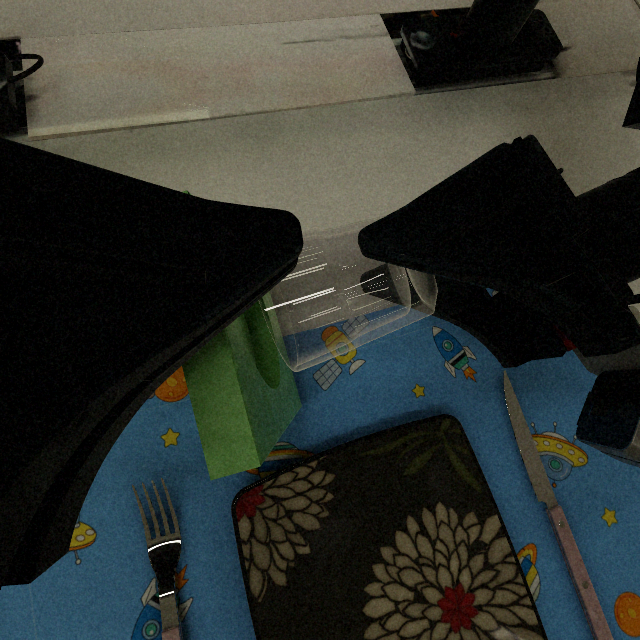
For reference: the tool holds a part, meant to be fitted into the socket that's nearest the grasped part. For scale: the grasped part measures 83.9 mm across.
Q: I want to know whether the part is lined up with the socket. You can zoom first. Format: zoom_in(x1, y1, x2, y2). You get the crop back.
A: zoom_in(120, 120, 390, 390)
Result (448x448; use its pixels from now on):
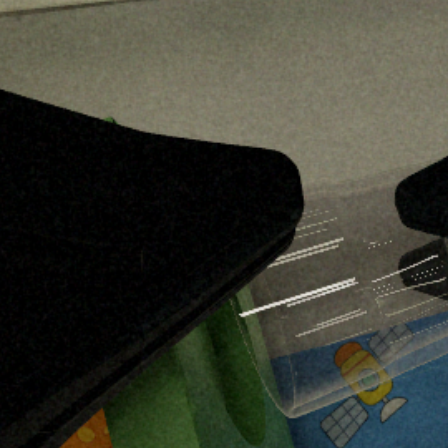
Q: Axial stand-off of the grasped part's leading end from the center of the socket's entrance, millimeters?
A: 13.3 mm
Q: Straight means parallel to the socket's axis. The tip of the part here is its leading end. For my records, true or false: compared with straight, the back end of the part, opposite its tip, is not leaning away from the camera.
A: True
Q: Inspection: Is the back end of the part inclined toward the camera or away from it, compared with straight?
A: The back end is inclined 2° toward the camera.
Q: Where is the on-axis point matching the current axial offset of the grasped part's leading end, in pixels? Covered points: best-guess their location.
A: (262, 325)
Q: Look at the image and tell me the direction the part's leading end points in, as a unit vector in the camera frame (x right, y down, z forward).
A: [-0.95, 0.30, 0.07]
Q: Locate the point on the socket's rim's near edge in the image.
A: (201, 346)
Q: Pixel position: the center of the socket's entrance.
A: (229, 336)
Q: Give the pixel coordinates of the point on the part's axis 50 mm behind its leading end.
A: (385, 270)
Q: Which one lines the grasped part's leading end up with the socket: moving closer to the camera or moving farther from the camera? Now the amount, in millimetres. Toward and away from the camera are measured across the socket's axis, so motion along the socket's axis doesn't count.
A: Hard to tell from this view: somewhere between 11.0 mm closer and 2.0 mm farther. A closer look or another angle would help.
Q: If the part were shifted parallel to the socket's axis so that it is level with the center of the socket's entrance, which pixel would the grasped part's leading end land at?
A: (225, 322)
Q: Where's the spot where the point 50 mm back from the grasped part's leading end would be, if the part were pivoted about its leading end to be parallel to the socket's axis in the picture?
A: (385, 273)
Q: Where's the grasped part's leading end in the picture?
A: (258, 312)
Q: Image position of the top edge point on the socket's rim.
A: (195, 227)
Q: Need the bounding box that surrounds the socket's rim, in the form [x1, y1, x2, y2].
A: [182, 226, 265, 445]
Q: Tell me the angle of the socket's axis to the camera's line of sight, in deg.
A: 78°
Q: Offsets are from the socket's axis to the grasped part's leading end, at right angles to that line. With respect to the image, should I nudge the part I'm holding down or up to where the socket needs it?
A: down
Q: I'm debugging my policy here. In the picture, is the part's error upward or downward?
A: Upward
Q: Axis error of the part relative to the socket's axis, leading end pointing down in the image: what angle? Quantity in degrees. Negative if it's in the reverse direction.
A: 1
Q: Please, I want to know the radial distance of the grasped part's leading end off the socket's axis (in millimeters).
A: 5.5 mm
